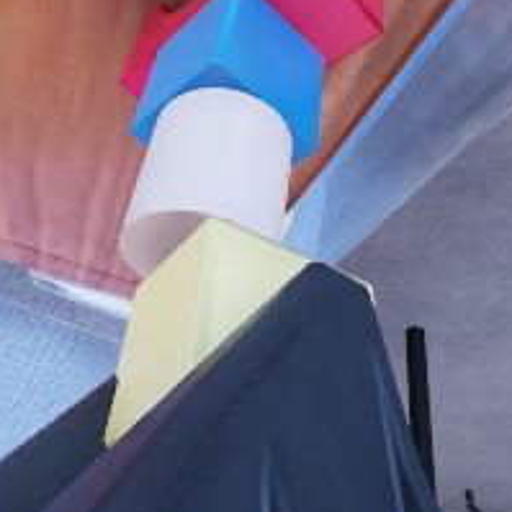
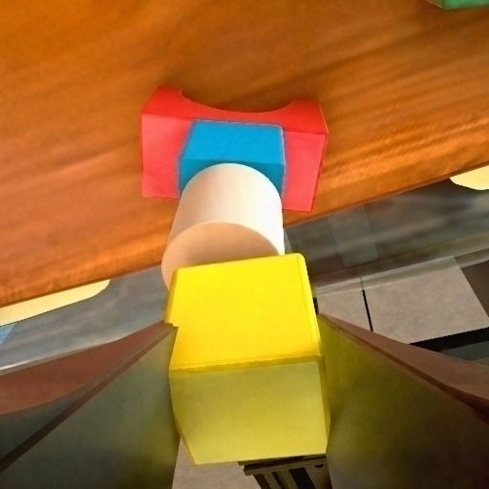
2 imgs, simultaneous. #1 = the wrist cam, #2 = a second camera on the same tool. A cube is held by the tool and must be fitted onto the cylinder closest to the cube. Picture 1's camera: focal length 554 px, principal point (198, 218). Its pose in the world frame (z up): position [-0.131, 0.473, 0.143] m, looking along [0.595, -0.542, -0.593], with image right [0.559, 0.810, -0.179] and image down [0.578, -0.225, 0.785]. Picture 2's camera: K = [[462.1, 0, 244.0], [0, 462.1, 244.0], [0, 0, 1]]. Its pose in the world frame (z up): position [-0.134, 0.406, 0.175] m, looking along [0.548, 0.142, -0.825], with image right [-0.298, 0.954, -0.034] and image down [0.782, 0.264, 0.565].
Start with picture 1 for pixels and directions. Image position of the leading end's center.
(247, 286)
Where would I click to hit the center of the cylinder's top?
(197, 261)
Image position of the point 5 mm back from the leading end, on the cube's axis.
(245, 312)
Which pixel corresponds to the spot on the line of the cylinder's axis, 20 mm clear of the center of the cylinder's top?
(173, 368)
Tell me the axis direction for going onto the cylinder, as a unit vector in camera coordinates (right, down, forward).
[0.18, -0.78, 0.59]
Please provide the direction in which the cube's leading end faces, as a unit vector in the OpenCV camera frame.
[0.13, -0.79, 0.60]
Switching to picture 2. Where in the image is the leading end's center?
(247, 309)
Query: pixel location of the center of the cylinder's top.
(223, 274)
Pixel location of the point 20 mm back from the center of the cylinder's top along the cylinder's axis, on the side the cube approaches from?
(215, 338)
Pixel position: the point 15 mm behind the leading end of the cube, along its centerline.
(248, 361)
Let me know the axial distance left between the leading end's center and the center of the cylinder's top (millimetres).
3 mm
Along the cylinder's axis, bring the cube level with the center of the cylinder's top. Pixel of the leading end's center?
(248, 300)
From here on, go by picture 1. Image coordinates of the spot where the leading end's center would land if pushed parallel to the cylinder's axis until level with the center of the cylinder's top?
(250, 269)
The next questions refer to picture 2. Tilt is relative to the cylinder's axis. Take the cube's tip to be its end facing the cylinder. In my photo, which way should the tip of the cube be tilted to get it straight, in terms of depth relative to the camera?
Away from the camera
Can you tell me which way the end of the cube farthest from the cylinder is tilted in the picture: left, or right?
Right
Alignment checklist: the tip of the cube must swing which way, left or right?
right
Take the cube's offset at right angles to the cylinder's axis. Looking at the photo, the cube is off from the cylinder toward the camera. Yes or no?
No
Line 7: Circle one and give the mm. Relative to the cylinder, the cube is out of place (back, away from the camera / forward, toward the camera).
Back, away from the camera, 7 mm
